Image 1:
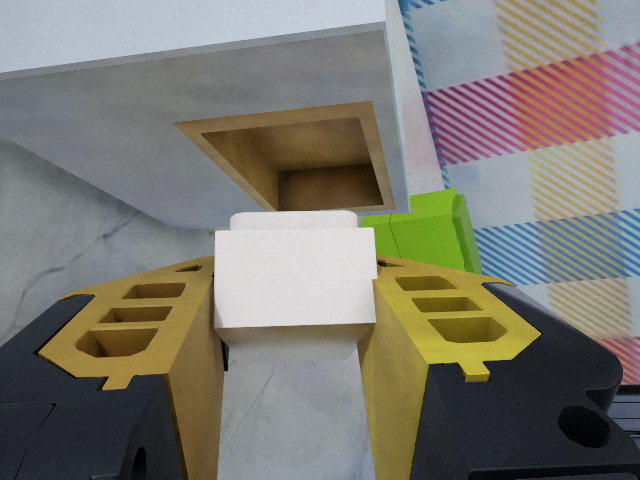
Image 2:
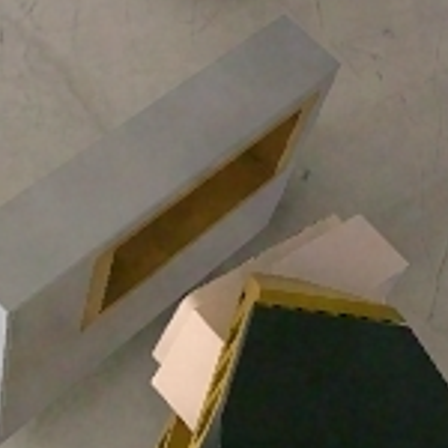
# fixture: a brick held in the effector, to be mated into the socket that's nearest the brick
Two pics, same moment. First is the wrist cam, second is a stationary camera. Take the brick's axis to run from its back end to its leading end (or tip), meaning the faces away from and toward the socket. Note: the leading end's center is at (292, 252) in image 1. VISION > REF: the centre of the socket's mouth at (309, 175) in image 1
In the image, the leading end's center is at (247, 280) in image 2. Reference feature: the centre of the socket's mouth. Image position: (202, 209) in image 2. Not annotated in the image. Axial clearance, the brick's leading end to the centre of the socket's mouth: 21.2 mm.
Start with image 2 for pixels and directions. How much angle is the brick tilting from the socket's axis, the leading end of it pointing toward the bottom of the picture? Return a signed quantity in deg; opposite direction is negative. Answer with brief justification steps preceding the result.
Leading end at (247, 280)
10 mm back along its center line: (273, 309)
If it were straight, that would be at (275, 307)
The difference has a component of 2.3 px toward the bottom of the picture
At about 3.95 px/mm, that's 2.3 / 3.95 = 0.6 mm
Its back end leans asin(0.6 / 10) = 3° that way, so its leading end points toward the top of the picture
Answer: -3
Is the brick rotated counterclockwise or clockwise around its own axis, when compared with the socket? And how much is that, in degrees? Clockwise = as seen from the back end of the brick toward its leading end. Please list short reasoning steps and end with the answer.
Across its leading end, its midline runs from (165, 328) to (318, 239)
Matched to the socket, that would run from (158, 343) to (326, 224)
So it's rolled about 14° clockwise
Answer: 14° clockwise
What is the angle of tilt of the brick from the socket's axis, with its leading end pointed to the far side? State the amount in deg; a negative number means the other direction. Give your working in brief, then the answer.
If it were straight, the brick would be seen about 79° from end-on
It's seen about 76° from end-on
Its back end leans 79 - 76 = 3° to the near side, so its leading end points to the far side
Answer: 3
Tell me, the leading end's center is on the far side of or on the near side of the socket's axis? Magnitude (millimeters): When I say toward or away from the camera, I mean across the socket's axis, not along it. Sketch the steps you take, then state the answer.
Image 2: leading end at (247, 280), socket at (202, 209)
Image 1: leading end at (292, 252), socket at (309, 175)
Let g be the gap along the axis, d the offset away from image 2's camera, and s the offset downward in image 2
s ≈ 5.4 mm
In image 2 it looks 21.0 mm out along the axis: 0.97 g + 0.25 d = 21.0
In image 1 it looks -4.8 mm across the axis (right is positive): -0.76 d - 0.64 s = -4.8
Solving: g = 21.2 mm, d = 1.8 mm
Answer: 1.8 mm to the far side
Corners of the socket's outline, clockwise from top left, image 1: (199, 133), (358, 116), (384, 204), (278, 213)
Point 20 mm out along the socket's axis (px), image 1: (311, 249)
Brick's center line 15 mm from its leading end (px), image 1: (294, 310)
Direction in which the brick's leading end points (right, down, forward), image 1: [-0.04, -0.95, 0.31]
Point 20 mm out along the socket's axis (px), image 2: (257, 261)
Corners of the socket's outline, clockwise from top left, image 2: (115, 249), (303, 106), (272, 176), (99, 314)
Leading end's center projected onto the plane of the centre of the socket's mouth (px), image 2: (189, 225)
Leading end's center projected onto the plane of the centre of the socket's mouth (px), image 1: (291, 172)
